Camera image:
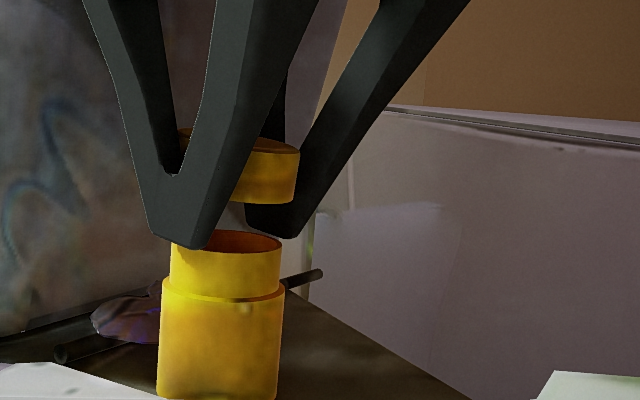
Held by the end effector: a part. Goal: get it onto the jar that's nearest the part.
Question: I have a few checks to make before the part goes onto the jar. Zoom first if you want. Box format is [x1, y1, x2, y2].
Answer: [110, 140, 320, 350]
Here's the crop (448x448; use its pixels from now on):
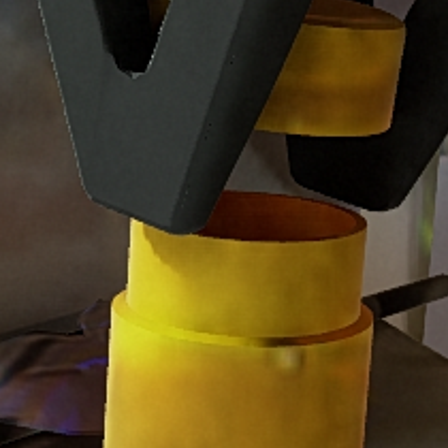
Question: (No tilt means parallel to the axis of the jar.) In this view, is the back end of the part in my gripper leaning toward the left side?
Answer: No
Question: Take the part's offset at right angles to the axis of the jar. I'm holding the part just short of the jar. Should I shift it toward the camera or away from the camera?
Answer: I should shift it toward the camera.
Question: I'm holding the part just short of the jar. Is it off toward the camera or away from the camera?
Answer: It's off away from the camera.
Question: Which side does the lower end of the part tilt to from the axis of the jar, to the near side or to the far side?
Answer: far side
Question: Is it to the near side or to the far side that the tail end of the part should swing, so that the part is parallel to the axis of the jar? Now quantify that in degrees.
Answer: far side, 2°
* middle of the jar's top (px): (250, 214)
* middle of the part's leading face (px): (256, 103)
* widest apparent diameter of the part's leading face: 273 px
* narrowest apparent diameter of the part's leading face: 48 px
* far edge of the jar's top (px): (252, 191)
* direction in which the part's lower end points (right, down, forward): [-0.17, 0.97, 0.17]
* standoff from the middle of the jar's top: 12 mm
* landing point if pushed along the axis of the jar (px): (248, 210)
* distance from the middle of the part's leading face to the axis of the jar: 2 mm
